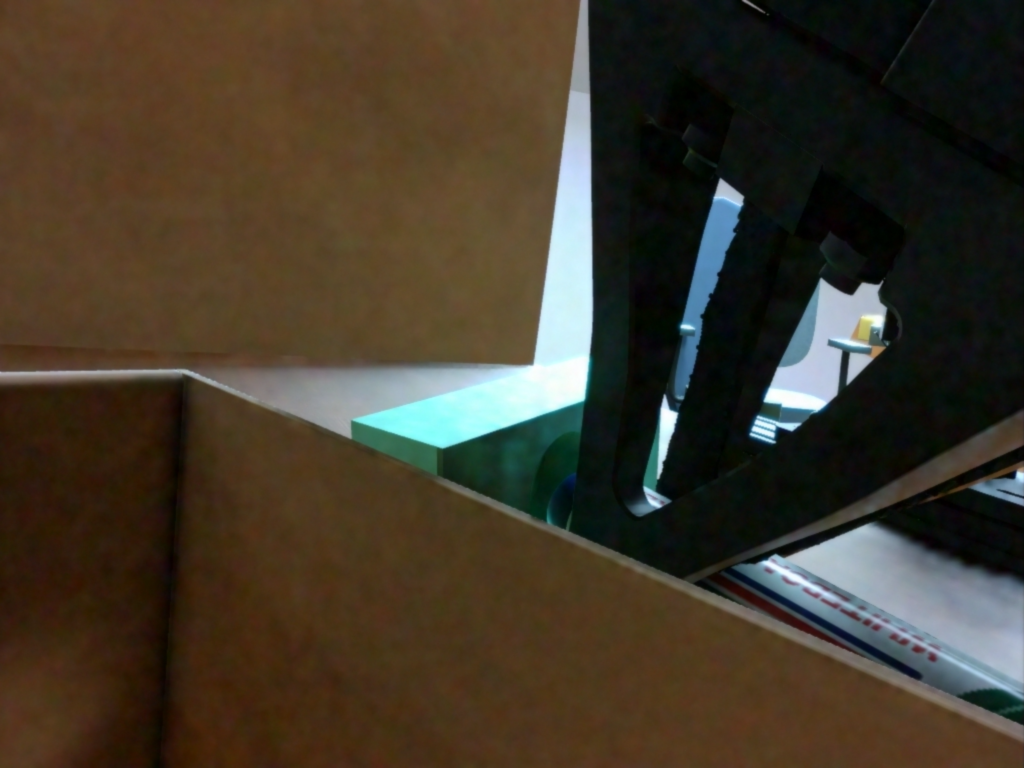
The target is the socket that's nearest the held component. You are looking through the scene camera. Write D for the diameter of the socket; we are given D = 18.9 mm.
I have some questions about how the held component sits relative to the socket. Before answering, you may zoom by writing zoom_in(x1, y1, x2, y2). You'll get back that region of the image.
zoom_in(430, 298, 900, 768)
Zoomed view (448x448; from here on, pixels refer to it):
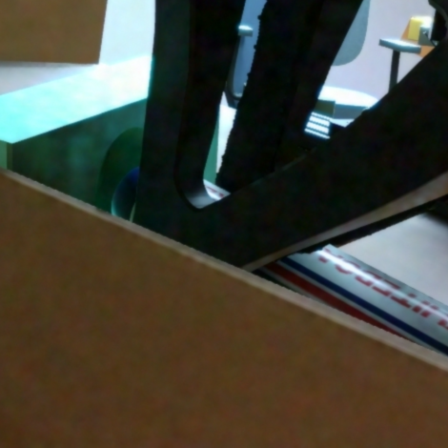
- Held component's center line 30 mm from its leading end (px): (265, 272)
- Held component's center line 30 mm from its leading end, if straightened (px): (291, 245)
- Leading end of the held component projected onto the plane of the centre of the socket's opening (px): (127, 192)
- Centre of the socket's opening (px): (128, 178)
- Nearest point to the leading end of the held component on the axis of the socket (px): (135, 180)
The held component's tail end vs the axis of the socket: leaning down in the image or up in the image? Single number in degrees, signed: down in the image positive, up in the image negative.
9
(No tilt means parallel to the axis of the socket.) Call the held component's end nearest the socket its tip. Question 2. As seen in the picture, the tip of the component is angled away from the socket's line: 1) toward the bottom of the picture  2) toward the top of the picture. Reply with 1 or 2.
2
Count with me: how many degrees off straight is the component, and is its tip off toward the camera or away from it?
9 degrees, away from the camera.
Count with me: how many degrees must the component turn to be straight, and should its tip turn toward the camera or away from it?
9 degrees, toward the camera.
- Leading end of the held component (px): (133, 194)
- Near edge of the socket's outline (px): (99, 169)
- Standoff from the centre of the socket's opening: 1 mm
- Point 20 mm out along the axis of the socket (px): (227, 209)
